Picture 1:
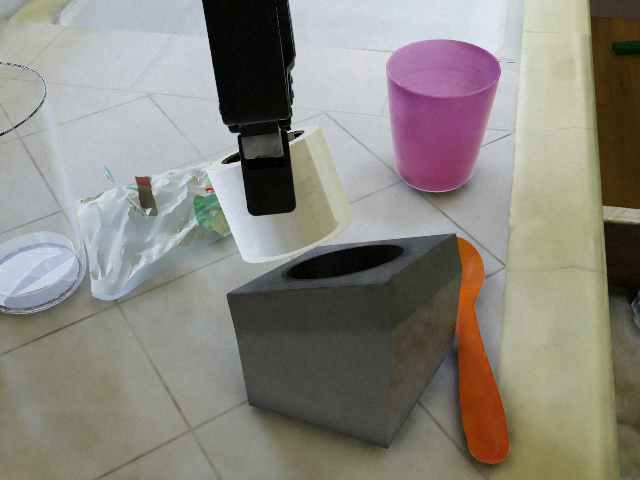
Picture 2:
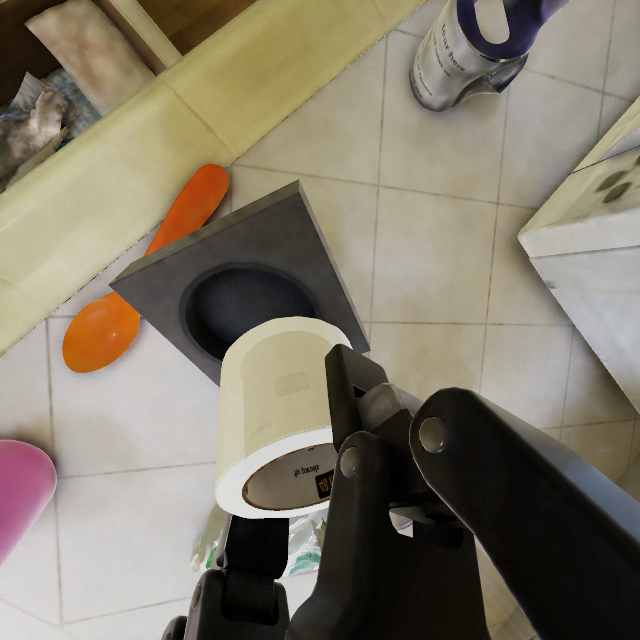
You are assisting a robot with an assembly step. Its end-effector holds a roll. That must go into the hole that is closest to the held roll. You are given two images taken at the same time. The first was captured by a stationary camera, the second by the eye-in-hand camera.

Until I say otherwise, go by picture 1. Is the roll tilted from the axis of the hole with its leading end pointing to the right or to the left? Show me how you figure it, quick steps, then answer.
Leading end at (298, 237)
10 mm back along its center line: (290, 219)
If it were straight, that would be at (293, 217)
The difference has a component of 2.9 px to the left
At about 2.03 px/mm, that's 2.9 / 2.03 = 1.4 mm
Its rear end leans asin(1.4 / 10) = 8° that way, so its leading end points to the right
Answer: Right
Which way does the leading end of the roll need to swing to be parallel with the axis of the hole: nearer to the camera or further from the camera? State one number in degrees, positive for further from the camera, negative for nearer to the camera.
-6
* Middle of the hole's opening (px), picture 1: (345, 261)
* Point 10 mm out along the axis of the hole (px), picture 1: (341, 241)
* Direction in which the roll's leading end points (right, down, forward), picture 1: [0.34, 0.90, 0.27]
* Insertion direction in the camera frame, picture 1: [0.21, 0.96, 0.17]
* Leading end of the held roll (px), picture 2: (289, 367)
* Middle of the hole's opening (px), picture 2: (253, 325)
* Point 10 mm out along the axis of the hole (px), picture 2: (250, 340)
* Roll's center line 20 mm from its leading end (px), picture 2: (297, 405)
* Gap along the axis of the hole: 16.6 mm
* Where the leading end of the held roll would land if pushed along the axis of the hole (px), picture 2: (290, 342)
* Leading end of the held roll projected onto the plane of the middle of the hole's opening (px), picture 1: (305, 269)
